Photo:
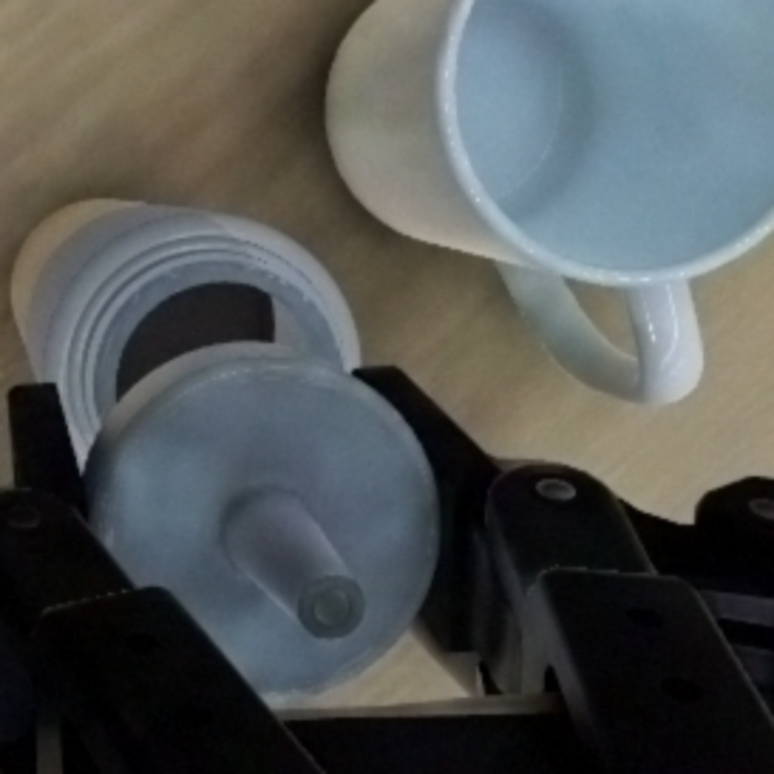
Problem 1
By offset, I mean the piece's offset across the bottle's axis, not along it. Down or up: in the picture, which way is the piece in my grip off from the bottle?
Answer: down
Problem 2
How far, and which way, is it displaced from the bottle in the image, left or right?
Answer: 2.6 mm left
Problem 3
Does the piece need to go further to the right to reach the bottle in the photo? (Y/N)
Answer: Y
